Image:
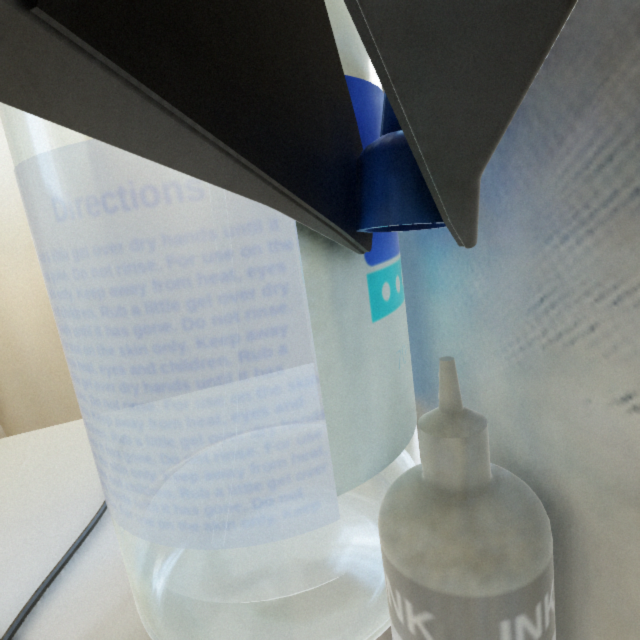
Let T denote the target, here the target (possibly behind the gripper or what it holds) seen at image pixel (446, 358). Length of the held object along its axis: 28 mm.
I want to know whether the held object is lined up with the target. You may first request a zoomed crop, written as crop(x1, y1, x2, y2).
crop(230, 60, 570, 400)
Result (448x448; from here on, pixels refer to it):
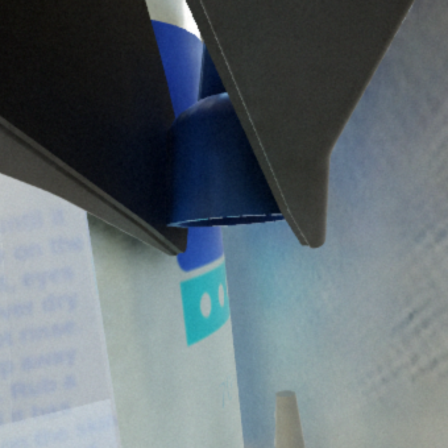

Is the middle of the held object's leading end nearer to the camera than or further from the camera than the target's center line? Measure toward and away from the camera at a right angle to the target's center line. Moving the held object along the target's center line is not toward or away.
further

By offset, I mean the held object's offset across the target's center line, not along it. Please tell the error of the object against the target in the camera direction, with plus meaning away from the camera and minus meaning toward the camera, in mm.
+1.2 mm

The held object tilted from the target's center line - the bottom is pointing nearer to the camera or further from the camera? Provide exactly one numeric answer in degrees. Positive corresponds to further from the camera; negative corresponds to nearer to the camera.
-7

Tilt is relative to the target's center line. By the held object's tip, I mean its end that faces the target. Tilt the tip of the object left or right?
Right
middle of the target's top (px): x=285, y=393
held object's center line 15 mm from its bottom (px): x=230, y=115
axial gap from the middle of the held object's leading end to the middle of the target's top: 26.7 mm
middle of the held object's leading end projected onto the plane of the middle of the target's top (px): x=250, y=393
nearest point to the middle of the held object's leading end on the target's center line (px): x=270, y=216
